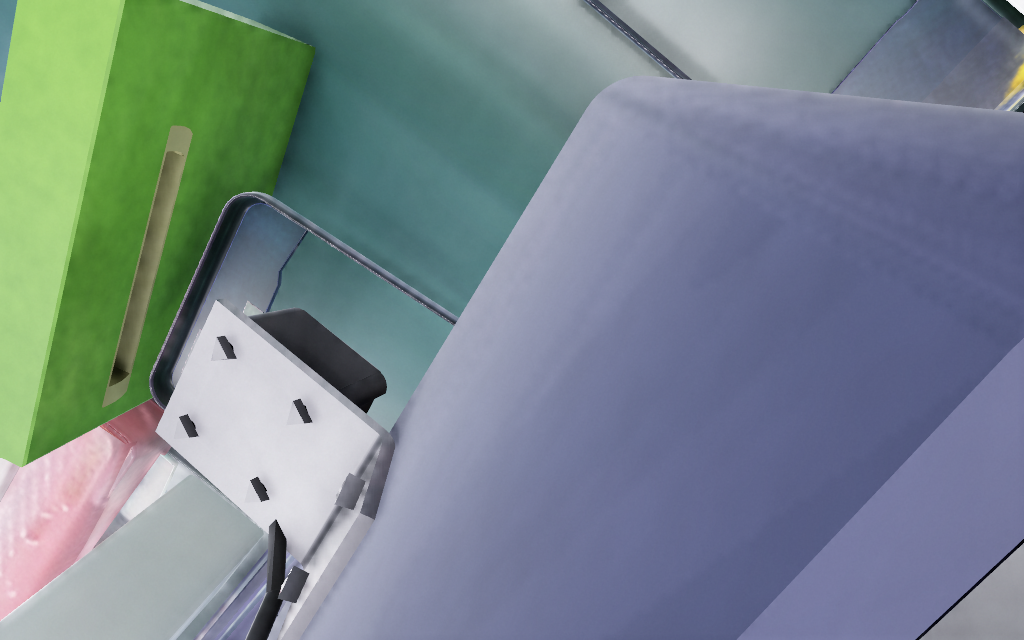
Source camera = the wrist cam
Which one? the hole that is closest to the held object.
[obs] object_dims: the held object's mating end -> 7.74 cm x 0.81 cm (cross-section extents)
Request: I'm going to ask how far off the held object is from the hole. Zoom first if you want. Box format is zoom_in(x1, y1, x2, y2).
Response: zoom_in(0, 0, 470, 470)
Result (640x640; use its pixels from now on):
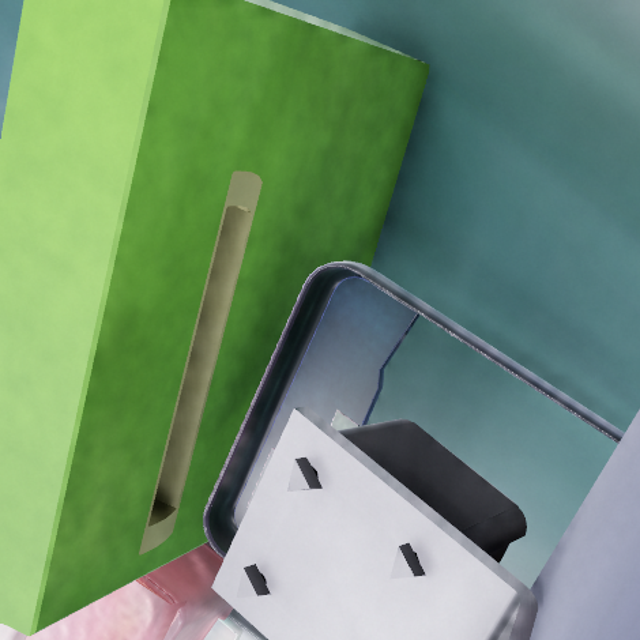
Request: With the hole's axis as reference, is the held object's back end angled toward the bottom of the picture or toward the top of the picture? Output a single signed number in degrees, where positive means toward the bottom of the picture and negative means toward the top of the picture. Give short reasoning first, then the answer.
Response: Leading end at [262, 397]
50 mm back along its center line: [452, 521]
If it were straight, that would be at [468, 491]
The difference has a component of 34.1 px toward the bottom of the picture
At about 4.69 px/mm, that's 34.1 / 4.69 = 7.3 mm
Its back end leans asin(7.3 / 50) = 8° that way, so its leading end points toward the top of the picture
Answer: +8
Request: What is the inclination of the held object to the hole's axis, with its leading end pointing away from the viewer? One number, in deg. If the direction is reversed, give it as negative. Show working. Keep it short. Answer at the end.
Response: If it were straight, the held object would be seen about 63° from end-on
It's seen about 66° from end-on
Its back end leans 66 - 63 = 3° away from the viewer, so its leading end points toward the viewer
Answer: -3
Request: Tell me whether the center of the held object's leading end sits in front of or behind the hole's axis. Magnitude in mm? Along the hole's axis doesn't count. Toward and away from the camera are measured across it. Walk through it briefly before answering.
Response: Leading end at [262, 397], hole at [199, 372]
Gap along the axis ≈ 17.2 mm
Pushed straight in, it lands at [192, 364]
Its miss has a component of 9.7 px toward the viewer
Scale that way ≈ 2.58 px/mm
Offset = 9.7 / 2.58 = 3.8 mm
Answer: 3.8 mm in front
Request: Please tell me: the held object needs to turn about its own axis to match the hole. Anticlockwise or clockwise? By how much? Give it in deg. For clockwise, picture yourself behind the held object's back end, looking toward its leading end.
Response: 1° clockwise
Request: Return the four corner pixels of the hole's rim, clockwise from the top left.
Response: [227, 206], [253, 206], [174, 514], [147, 527]
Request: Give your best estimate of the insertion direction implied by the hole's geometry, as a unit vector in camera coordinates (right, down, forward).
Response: [-0.91, -0.41, 0.04]
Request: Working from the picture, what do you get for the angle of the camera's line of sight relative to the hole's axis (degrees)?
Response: 60
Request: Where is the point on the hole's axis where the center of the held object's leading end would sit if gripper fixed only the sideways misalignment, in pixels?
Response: [267, 403]
